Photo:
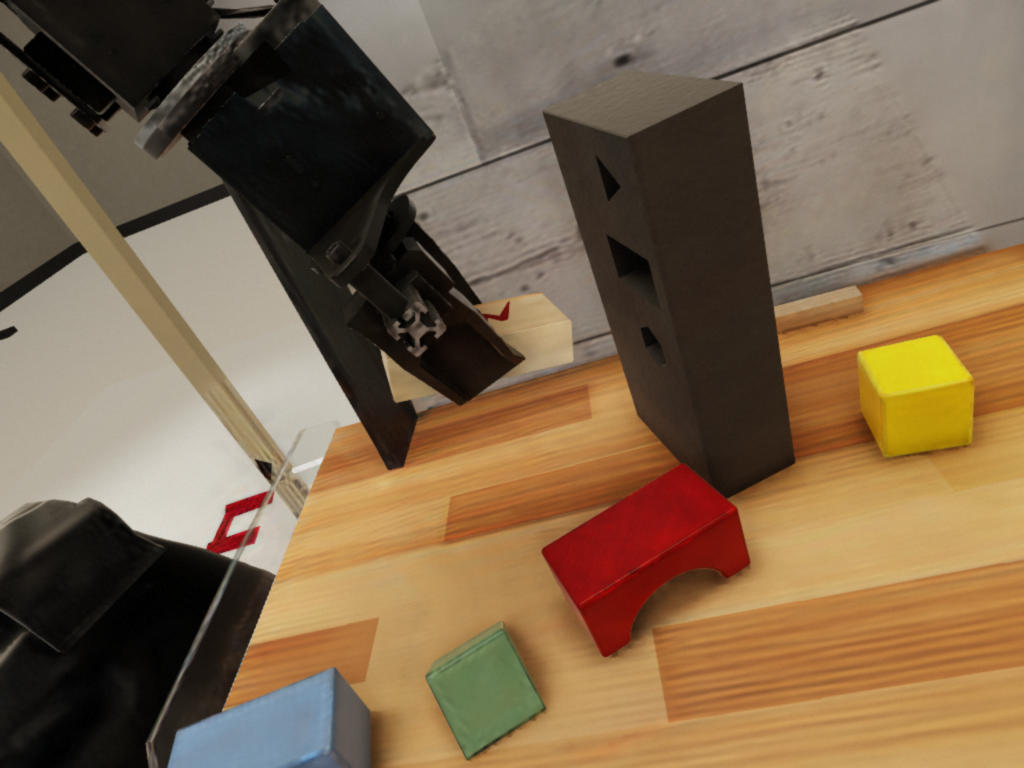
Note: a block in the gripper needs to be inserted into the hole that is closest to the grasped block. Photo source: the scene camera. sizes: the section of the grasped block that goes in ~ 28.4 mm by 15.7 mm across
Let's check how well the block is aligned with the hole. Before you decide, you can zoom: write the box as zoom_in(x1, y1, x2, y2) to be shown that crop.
zoom_in(360, 120, 790, 550)
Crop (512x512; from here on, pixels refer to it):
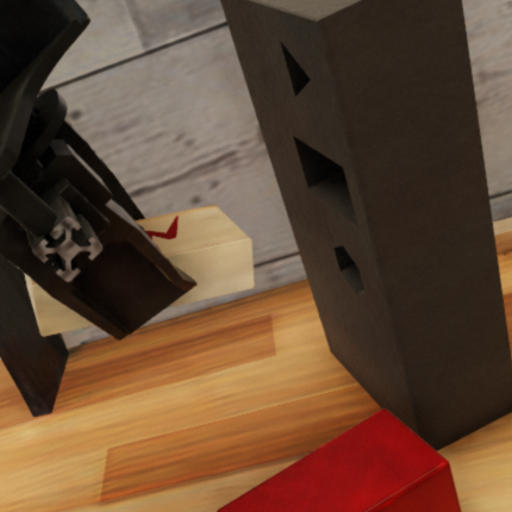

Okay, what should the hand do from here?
Tilt the block's back end 14° toward the bottom of the picture and 8° to the far side, pivoting on its leading end. Shift the block 5.5 mm toward the top of the picture and 7.8 mm to the near side. Then slide it straight in.
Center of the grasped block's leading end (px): [235, 244]
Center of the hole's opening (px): [324, 179]
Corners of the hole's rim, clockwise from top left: [293, 135], [343, 167], [358, 226], [308, 189]
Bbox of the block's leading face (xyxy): [218, 203, 254, 288]
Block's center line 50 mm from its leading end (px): [65, 278]
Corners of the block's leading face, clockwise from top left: [218, 203], [253, 237], [254, 288], [220, 250]
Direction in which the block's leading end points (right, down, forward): [0.95, -0.21, 0.22]
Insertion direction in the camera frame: [0.89, -0.44, 0.07]
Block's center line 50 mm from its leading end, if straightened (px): [79, 321]
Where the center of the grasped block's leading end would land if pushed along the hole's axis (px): [325, 200]
